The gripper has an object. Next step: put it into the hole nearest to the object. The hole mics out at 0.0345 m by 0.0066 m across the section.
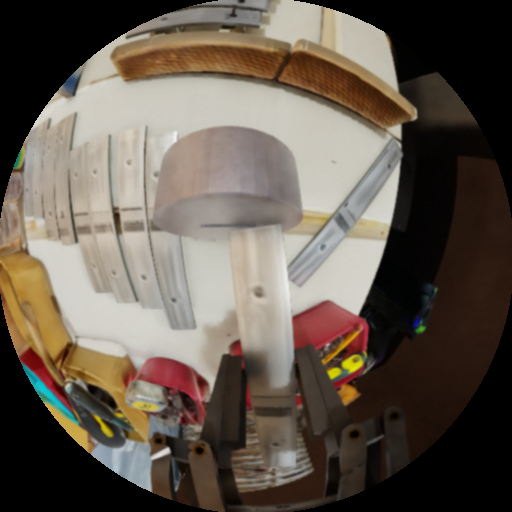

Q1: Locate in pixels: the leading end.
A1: (254, 228)

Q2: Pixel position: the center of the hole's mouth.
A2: (227, 225)

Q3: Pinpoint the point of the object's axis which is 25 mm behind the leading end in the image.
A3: (259, 270)

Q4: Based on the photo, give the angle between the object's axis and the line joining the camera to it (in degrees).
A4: 77

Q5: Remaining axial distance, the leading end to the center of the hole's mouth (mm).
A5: 2.9 mm

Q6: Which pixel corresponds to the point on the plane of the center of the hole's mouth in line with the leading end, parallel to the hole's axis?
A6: (254, 224)

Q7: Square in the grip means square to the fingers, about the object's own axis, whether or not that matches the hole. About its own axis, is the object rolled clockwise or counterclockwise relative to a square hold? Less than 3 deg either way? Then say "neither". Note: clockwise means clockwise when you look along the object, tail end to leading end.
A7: Counterclockwise

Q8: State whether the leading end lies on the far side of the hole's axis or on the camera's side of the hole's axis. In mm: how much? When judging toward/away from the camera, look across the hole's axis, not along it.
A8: Unclear from this view: somewhere between 8.0 mm to the camera's side and 2.0 mm to the far side. I'd look again from closer, or from another side.

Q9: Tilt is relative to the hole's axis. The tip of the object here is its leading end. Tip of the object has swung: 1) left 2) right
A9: 1

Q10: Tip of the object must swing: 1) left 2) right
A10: 2

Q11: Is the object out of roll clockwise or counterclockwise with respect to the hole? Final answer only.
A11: Counterclockwise

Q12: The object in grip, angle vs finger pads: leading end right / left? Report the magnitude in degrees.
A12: 1 deg right

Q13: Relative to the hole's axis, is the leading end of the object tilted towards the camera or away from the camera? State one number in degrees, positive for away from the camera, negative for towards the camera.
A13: -1
